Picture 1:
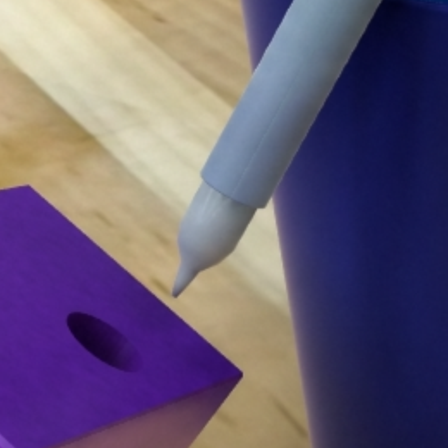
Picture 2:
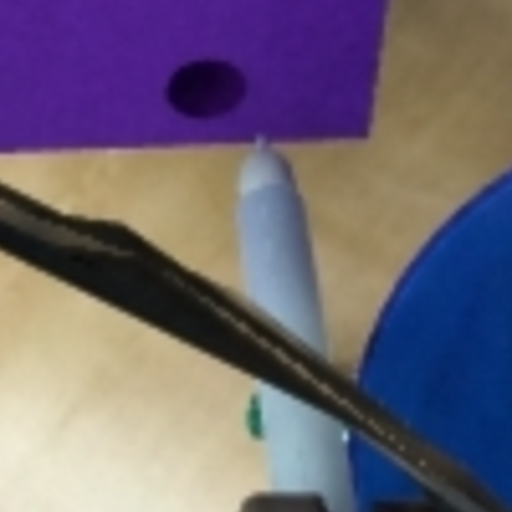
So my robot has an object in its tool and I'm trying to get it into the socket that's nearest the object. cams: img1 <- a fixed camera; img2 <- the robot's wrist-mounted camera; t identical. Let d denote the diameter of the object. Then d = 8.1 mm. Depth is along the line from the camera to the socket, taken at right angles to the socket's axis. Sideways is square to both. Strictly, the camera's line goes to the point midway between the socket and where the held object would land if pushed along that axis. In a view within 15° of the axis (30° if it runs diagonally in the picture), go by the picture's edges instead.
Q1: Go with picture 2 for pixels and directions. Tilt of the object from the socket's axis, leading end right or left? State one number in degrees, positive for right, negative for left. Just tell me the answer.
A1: -1

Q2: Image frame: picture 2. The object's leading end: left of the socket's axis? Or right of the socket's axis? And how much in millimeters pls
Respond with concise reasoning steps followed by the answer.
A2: Leading end at (260, 137), socket at (206, 89)
Gap along the axis ≈ 7.0 mm
Pushed straight in, it lands at (256, 97)
Its miss has a component of 48.9 px right
Scale that way ≈ 8.09 px/mm
Offset = 48.9 / 8.09 = 6.0 mm
Final answer: right, 6.0 mm

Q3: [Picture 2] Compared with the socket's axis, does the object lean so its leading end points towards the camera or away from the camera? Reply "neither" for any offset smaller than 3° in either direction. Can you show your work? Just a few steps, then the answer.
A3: If it were straight, the object would be seen about 46° from end-on
It's seen about 38° from end-on
Its rear end leans 46 - 38 = 8° towards the camera, so its leading end points away from the camera
Final answer: away

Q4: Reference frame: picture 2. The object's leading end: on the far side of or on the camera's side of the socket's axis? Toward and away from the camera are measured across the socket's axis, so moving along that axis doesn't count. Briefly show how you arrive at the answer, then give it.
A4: Picture 2: leading end at (260, 137), socket at (206, 89)
Picture 1: leading end at (174, 296), socket at (105, 342)
Let g be the gap along the axis, d the offset away from picture 2's camera, and s the offset to the right in picture 2
s ≈ 6.0 mm
In picture 2 it looks 6.4 mm out along the axis: 0.69 g + 0.72 d - 0.01 s = 6.4
In picture 1 it looks 8.6 mm out along the axis: 0.93 g - 0.06 d + 0.37 s = 8.6
Solving: g = 7.0 mm, d = 2.3 mm
Final answer: far side

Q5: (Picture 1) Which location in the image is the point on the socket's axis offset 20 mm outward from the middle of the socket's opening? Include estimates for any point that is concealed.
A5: (206, 201)

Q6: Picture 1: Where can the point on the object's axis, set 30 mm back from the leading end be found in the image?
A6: (303, 61)

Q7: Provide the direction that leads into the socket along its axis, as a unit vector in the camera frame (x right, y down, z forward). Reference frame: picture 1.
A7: [-0.51, 0.76, 0.41]

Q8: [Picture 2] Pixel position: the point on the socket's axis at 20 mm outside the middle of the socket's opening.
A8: (216, 207)

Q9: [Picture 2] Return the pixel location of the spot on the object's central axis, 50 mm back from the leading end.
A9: (304, 437)

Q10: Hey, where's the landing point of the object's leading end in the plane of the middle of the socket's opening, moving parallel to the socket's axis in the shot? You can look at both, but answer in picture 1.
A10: (139, 343)

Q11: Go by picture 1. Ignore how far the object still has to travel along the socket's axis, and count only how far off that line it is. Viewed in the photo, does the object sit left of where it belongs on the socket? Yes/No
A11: No

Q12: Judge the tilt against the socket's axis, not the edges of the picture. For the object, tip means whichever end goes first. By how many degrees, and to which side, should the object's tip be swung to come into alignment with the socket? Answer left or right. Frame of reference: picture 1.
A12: 7 degrees, left

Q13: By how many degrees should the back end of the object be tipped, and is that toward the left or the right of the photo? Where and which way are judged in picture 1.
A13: 7°, toward the right.
